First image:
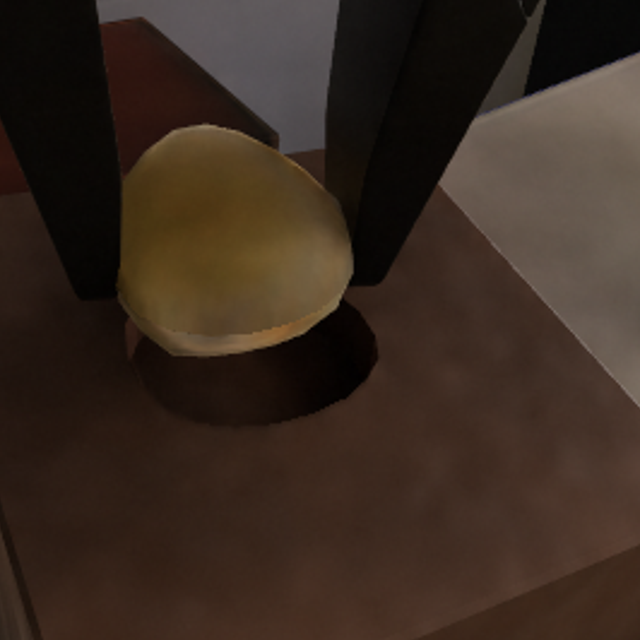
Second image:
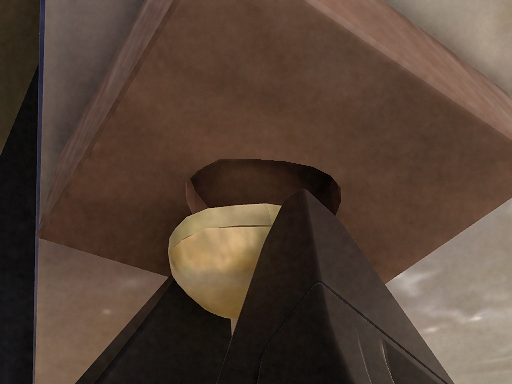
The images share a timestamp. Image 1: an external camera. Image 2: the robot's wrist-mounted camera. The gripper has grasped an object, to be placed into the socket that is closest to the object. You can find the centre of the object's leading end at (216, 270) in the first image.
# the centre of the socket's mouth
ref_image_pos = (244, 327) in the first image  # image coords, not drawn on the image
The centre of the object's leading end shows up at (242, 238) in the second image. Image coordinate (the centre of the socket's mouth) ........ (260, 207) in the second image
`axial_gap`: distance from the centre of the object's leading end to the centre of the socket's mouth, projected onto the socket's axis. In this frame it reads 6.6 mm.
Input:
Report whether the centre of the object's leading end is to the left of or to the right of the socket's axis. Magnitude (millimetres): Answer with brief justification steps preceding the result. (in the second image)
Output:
Leading end at (242, 238), socket at (260, 207)
Gap along the axis ≈ 6.6 mm
Pushed straight in, it lands at (240, 210)
Its miss has a component of 20.3 px to the left
Scale that way ≈ 5.34 px/mm
Offset = 20.3 / 5.34 = 3.8 mm
So: Left, 3.8 mm
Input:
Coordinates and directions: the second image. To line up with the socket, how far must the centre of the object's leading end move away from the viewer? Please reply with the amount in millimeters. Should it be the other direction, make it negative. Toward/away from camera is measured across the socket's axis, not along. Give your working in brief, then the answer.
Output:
The second image: leading end at (242, 238), socket at (260, 207)
The first image: leading end at (216, 270), socket at (244, 327)
Let g be the gap along the axis, d the offset away from the second image's camera, and s the offset to the right in the second image
s ≈ -3.8 mm
In the second image it looks 5.1 mm out along the axis: 0.75 g + 0.66 d + 0.02 s = 5.1
In the first image it looks 5.9 mm out along the axis: 0.75 g - 0.58 d - 0.31 s = 5.9
Solving: g = 6.6 mm, d = 0.4 mm
So: -0.4
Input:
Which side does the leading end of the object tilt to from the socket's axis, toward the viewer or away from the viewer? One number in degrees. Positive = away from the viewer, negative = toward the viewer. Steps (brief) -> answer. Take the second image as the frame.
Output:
If it were straight, the object would be seen about 52° from end-on
It's seen about 58° from end-on
Its tail end leans 58 - 52 = 6° away from the viewer, so its leading end points toward the viewer
So: -6
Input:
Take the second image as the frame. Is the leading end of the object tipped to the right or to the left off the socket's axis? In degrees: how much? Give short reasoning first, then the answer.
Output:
Leading end at (242, 238)
10 mm back along its center line: (250, 288)
If it were straight, that would be at (245, 286)
The difference has a component of 4.8 px to the right
At about 6.04 px/mm, that's 4.8 / 6.04 = 0.8 mm
Its tail end leans asin(0.8 / 10) = 5° that way, so its leading end points to the left
So: Left, 5°
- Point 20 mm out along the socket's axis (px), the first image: (258, 177)
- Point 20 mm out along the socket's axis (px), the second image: (270, 301)
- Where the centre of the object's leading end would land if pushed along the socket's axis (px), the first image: (212, 316)
